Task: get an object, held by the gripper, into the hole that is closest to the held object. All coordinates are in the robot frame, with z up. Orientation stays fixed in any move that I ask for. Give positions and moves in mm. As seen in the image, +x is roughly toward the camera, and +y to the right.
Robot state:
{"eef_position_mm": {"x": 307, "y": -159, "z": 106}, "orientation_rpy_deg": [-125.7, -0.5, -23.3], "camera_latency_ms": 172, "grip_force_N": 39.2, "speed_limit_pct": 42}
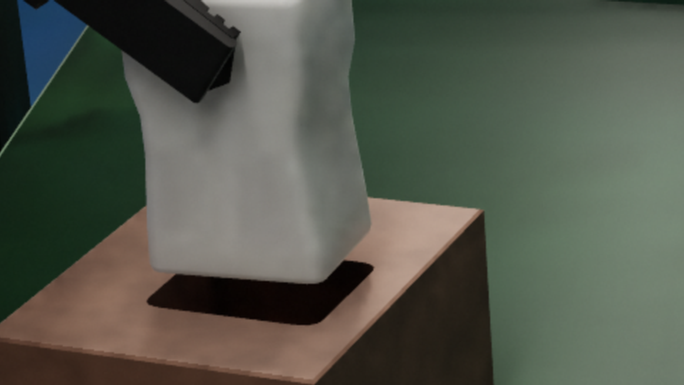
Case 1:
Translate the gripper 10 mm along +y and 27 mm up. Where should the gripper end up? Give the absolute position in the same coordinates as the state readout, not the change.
{"x": 307, "y": -149, "z": 133}

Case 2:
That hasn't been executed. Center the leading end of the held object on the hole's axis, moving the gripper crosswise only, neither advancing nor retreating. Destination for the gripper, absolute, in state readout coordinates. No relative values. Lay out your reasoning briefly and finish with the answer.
Now at {"x": 307, "y": -159, "z": 106}
Move by {"x": 1, "y": -1, "z": 0}
x: 307 + 1 = 308
y: -159 - 1 = -160
z: 106 + 0 = 106
So: {"x": 308, "y": -160, "z": 106}
